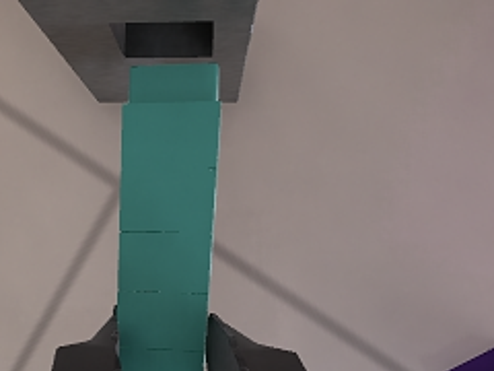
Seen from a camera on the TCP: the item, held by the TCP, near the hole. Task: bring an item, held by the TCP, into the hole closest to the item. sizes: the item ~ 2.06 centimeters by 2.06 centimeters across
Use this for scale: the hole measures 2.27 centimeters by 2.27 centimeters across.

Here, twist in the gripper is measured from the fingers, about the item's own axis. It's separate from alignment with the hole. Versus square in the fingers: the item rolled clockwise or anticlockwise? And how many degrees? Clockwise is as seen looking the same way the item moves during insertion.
Anticlockwise, 10.5 deg
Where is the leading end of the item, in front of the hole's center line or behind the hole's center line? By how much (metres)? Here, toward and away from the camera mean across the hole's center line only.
In front, 0.0089 m
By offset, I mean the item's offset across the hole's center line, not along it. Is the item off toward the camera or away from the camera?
toward the camera
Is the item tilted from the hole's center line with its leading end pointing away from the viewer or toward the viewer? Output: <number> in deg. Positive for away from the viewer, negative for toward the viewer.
3.1
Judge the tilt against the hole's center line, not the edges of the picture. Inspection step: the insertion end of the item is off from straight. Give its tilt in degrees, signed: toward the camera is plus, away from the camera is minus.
-3.1°
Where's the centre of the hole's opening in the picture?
(164, 41)
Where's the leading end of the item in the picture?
(176, 79)
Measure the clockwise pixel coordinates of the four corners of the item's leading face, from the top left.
(128, 65), (218, 61), (219, 92), (141, 94)
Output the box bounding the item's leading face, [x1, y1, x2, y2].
[128, 61, 219, 94]
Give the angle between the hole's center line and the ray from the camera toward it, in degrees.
72.4 deg
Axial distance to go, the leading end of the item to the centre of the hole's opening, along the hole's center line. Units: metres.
0.0101 m
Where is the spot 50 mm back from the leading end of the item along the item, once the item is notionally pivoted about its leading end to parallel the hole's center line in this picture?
(163, 304)
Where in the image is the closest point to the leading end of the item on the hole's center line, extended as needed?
(161, 90)
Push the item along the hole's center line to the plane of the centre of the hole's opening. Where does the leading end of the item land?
(179, 26)
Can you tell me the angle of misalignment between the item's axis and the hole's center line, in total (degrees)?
3.2 deg
